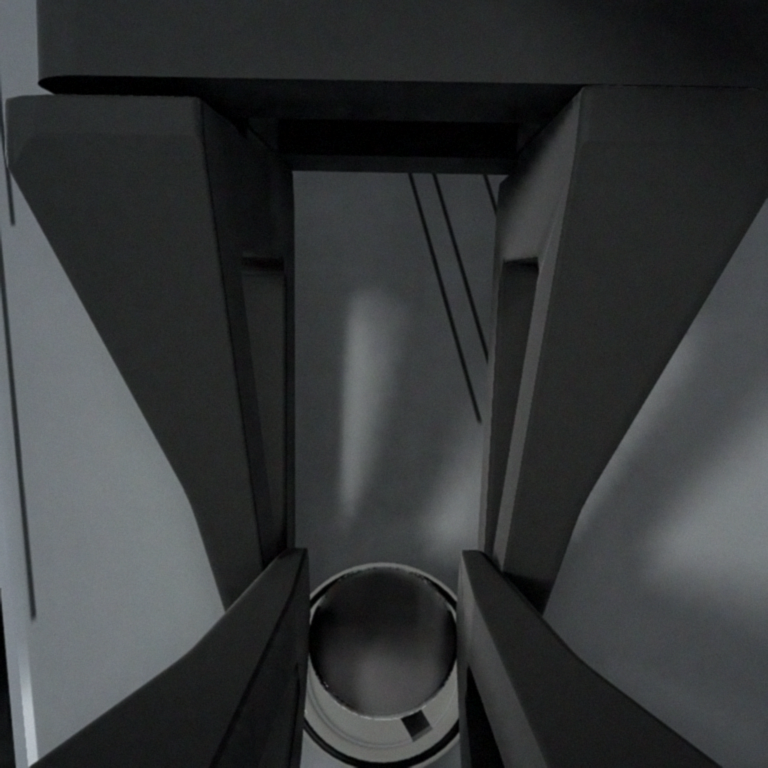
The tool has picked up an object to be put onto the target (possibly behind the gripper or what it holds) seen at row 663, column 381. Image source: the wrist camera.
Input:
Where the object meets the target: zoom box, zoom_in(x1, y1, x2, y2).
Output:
zoom_in(170, 378, 560, 768)
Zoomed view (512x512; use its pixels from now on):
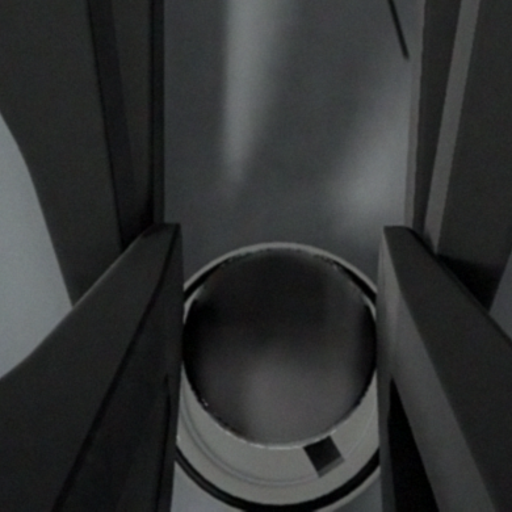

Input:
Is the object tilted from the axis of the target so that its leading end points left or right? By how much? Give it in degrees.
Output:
Left, 1 degree

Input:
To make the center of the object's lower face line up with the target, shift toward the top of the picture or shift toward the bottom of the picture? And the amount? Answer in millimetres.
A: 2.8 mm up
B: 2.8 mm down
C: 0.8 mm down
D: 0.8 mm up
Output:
B

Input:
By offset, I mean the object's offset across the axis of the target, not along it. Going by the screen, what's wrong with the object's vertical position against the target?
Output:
It's high
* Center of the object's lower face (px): (279, 346)
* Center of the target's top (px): (278, 375)
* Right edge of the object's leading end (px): (375, 346)
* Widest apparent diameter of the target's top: 251 px
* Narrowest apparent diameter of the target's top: 237 px
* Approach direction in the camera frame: [0.01, 0.33, 0.94]
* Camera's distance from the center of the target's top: 12.5 cm
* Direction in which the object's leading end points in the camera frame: [-0.01, 0.41, 0.91]
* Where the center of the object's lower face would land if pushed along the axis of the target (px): (279, 347)
